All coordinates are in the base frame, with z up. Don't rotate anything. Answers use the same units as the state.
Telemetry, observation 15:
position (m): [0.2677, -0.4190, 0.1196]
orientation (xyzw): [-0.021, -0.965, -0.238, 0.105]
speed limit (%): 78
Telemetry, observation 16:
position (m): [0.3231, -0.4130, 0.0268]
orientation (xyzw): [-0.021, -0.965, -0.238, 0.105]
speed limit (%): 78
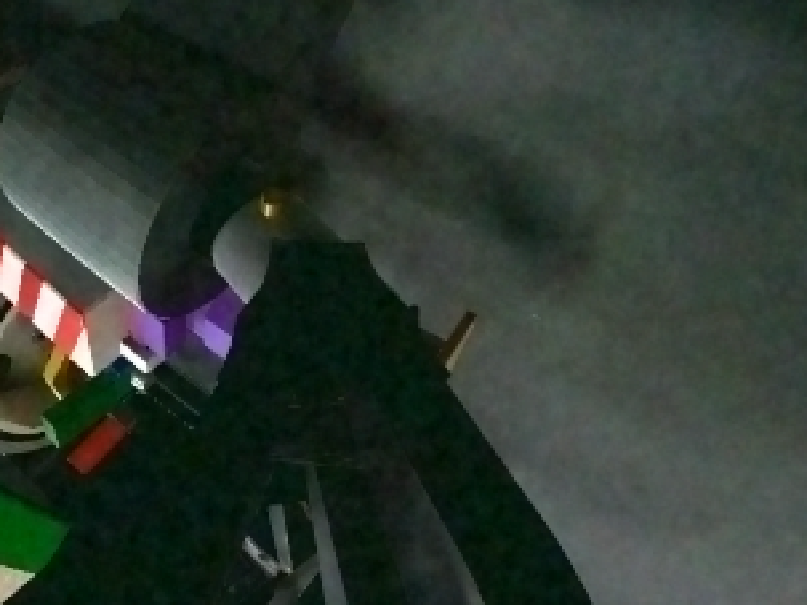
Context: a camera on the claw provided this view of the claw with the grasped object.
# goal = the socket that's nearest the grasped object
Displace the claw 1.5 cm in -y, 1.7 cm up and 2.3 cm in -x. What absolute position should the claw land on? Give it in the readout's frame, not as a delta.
[0.3001, -0.4280, 0.0438]
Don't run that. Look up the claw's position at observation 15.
[0.2677, -0.4190, 0.1196]
